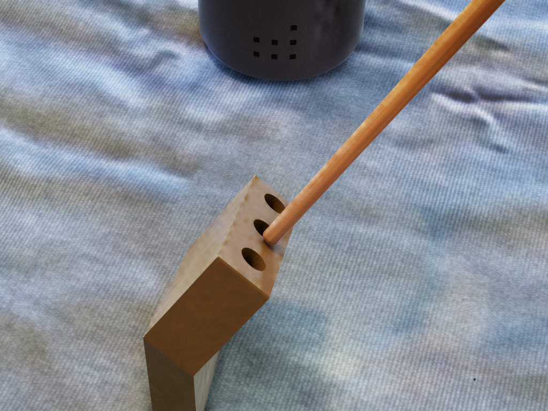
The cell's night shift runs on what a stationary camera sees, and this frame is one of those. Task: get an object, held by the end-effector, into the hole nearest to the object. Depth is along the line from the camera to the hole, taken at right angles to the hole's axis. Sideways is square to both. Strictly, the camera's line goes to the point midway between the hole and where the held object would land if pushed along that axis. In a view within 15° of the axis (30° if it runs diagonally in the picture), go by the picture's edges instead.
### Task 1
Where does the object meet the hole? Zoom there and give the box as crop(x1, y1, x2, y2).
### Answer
crop(210, 170, 340, 300)
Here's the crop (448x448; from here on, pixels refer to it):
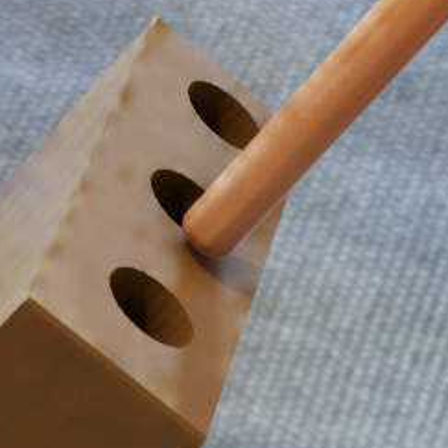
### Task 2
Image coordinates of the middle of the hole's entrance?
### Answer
[190, 206]
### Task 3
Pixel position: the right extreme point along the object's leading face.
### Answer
[219, 265]
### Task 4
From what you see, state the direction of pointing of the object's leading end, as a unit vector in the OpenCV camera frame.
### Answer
[-0.67, 0.73, 0.15]
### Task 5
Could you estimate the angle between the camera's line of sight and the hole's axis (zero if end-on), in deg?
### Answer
64°
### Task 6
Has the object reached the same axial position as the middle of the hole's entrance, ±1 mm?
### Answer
yes
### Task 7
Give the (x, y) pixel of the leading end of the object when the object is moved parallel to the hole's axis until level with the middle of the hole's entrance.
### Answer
[193, 250]
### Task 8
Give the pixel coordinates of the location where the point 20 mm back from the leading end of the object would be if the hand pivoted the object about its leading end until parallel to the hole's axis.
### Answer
[331, 103]
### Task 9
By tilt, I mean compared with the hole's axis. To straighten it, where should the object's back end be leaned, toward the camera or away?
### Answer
It should be leaned toward the camera.
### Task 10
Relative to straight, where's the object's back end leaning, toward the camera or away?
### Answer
It's leaning away from the camera.
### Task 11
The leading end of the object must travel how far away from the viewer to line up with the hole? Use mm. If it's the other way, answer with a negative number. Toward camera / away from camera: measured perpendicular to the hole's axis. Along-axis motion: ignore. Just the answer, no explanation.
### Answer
+6.5
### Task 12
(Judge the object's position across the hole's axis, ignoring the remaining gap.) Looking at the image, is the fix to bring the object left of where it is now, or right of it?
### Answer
The fix is to bring it left.
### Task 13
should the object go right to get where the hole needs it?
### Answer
no
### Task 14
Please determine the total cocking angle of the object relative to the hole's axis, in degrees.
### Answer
16°
